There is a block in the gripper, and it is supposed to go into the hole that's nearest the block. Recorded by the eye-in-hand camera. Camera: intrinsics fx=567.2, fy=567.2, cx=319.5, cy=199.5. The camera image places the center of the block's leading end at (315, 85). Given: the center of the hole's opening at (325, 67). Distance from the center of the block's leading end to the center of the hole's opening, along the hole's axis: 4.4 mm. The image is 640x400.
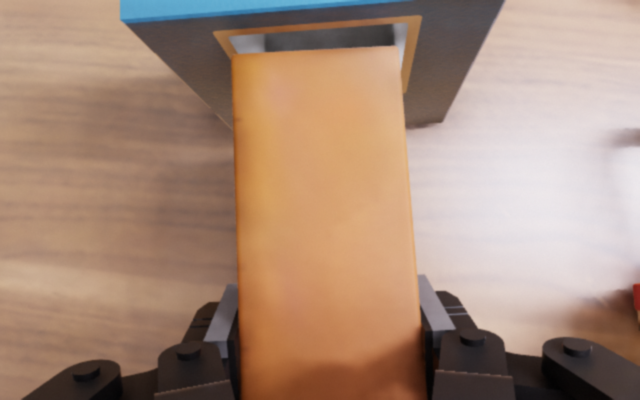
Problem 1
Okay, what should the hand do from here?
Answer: Swing the block's back end 3° farther from the camera, pivoting on its leading end. Roll it 5° counterclockwise, as seen from its back end. Move the block 2.9 mm right and 2.1 mm closer to the camera. Then slide it straight in.

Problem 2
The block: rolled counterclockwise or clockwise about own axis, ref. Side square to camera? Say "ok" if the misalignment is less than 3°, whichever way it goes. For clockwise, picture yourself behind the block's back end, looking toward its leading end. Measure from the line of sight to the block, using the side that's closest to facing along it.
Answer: ok
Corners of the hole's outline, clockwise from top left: (227, 36), (408, 22), (397, 90), (266, 99)
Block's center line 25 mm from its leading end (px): (320, 173)
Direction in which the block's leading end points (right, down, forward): [-0.05, -0.98, 0.17]
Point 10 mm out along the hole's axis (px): (326, 102)
